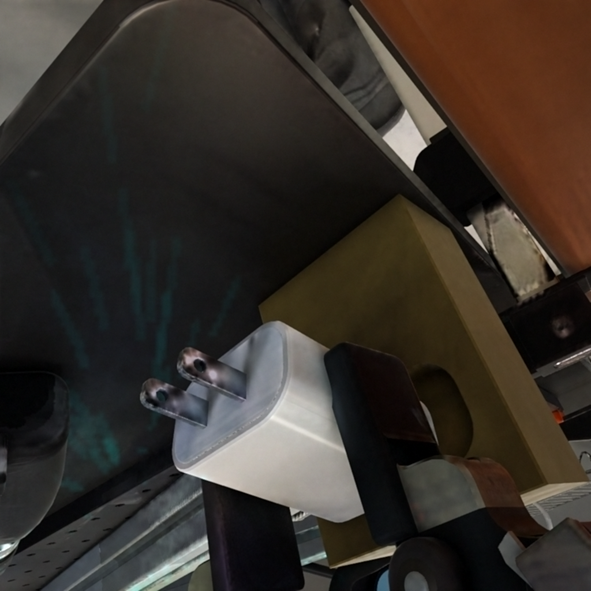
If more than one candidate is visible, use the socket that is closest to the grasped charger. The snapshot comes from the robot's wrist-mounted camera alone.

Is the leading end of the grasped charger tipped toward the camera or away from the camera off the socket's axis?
Toward
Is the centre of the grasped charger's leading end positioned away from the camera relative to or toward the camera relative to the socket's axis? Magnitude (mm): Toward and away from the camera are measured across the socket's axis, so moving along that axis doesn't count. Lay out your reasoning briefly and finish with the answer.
Leading end at (373, 460), socket at (396, 431)
Gap along the axis ≈ 11.7 mm
Pushed straight in, it lands at (398, 461)
Its miss has a component of 2.4 px toward the camera
Scale that way ≈ 3.2 px/mm
Offset = 2.4 / 3.2 = 0.7 mm
Final answer: Toward, 0.7 mm
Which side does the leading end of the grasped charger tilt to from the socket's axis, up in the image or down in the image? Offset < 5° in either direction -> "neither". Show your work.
Leading end at (373, 460)
50 mm back along its center line: (213, 389)
If it were straight, that would be at (221, 457)
The difference has a component of 68.1 px up in the image
At about 5.3 px/mm, that's 68.1 / 5.3 = 12.8 mm
Its back end leans asin(12.8 / 50) = 15° that way, so its leading end points down in the image
Final answer: Down
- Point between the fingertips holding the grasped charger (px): (294, 395)
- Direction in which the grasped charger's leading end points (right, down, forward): [0.73, 0.45, 0.51]
